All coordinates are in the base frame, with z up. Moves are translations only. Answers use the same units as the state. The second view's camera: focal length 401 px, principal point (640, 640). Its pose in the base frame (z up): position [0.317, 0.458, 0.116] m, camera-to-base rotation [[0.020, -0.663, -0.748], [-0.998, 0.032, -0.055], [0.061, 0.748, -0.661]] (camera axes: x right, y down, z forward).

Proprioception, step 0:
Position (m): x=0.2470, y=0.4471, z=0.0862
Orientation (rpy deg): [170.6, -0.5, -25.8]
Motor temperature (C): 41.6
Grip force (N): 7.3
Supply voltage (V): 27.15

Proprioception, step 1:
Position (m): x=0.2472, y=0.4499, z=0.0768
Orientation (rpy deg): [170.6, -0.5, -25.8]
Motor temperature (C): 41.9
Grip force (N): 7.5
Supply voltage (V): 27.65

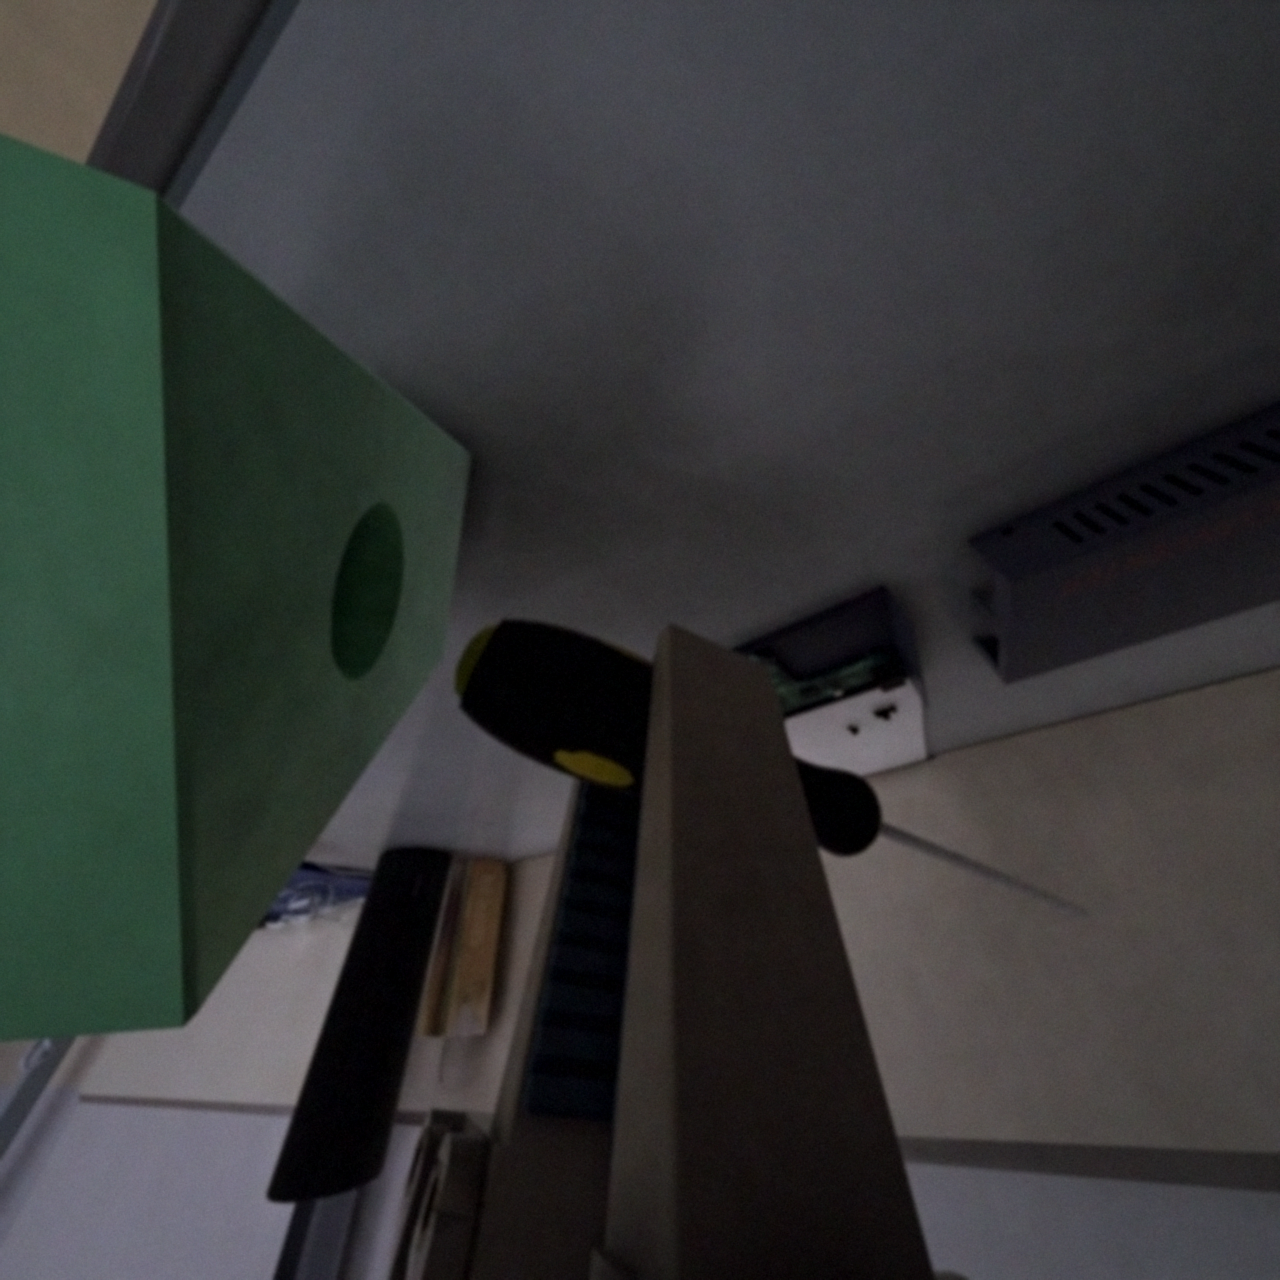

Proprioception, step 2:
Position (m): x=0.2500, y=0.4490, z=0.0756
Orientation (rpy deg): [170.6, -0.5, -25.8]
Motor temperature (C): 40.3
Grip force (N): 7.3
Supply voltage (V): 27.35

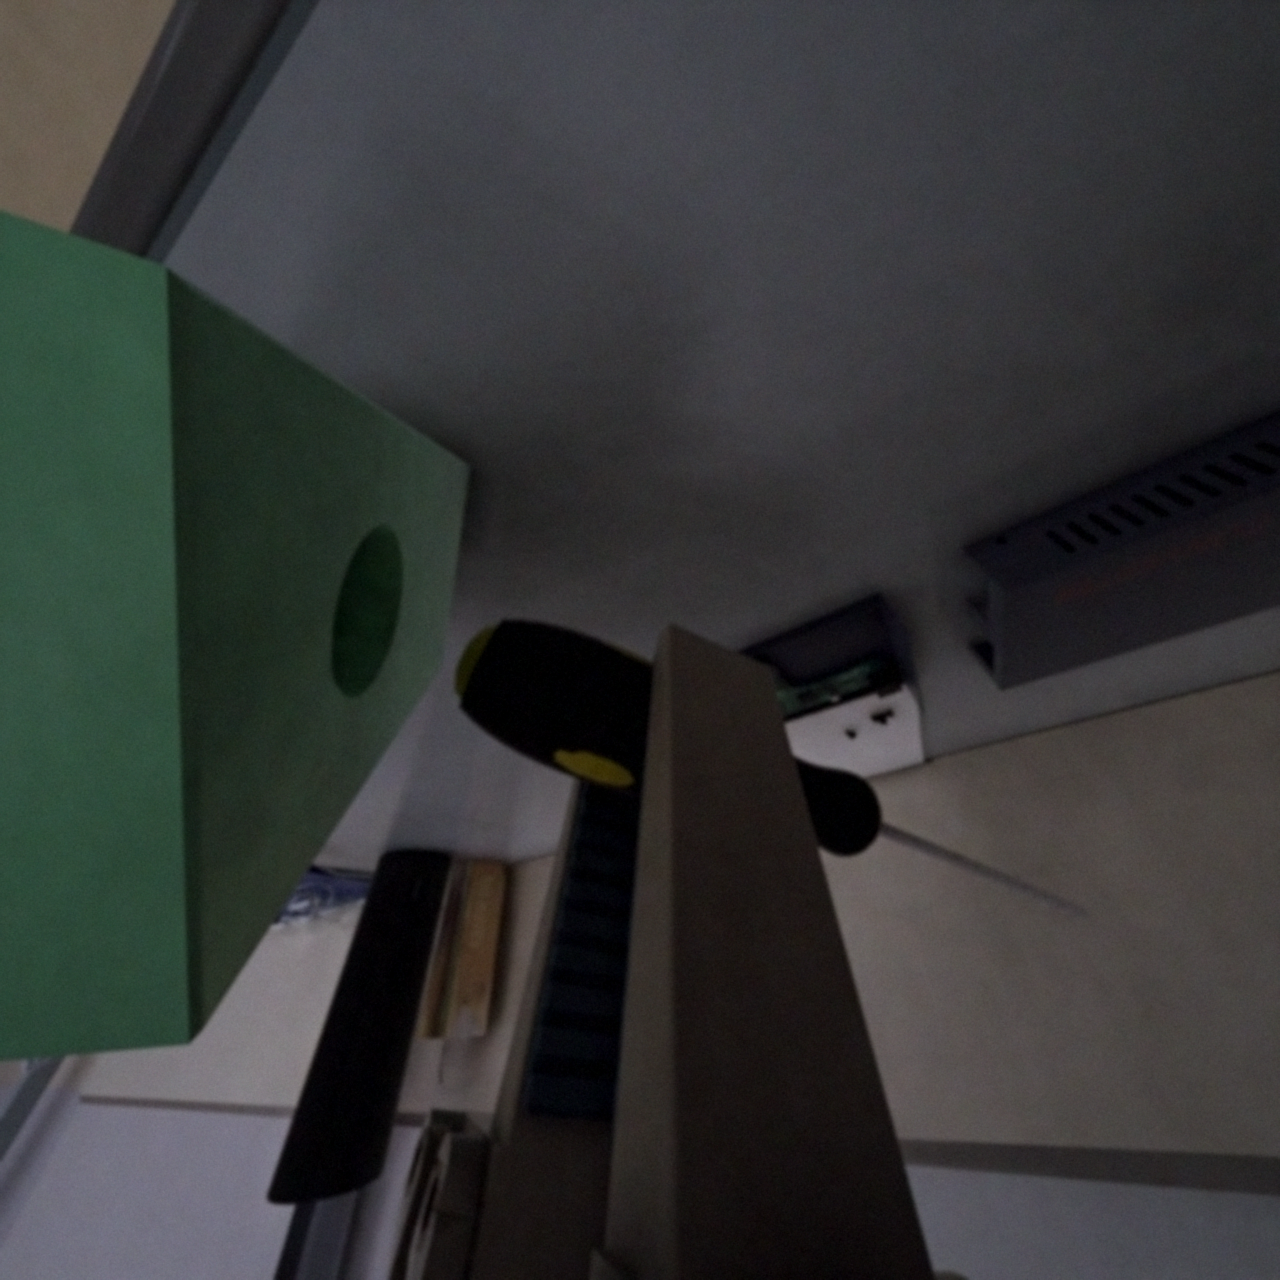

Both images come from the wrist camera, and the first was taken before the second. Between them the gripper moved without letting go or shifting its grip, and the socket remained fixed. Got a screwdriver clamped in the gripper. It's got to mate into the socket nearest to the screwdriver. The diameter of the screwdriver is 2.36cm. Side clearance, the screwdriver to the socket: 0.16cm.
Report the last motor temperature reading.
40.3 C

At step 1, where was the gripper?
x=0.2472, y=0.4499, z=0.0768

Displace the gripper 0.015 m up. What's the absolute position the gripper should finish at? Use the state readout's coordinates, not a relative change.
x=0.2500, y=0.4490, z=0.0906
